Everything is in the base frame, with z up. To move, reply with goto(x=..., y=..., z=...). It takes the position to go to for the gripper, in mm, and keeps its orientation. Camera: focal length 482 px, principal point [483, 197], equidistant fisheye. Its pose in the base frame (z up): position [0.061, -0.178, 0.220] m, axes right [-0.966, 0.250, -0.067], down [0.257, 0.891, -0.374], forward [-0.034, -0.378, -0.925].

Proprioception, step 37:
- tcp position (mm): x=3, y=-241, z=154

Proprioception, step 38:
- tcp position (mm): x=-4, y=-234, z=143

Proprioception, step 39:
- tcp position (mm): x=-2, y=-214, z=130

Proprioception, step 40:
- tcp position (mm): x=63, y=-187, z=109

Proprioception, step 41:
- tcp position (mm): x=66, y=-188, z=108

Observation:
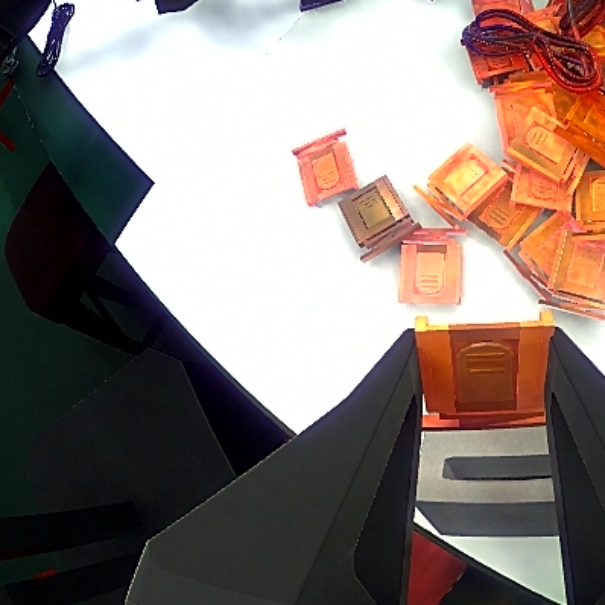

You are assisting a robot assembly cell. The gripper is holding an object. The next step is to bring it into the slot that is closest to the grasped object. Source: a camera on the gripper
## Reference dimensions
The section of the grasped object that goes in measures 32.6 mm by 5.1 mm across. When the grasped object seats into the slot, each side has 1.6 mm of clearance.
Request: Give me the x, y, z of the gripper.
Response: x=66, y=-188, z=108
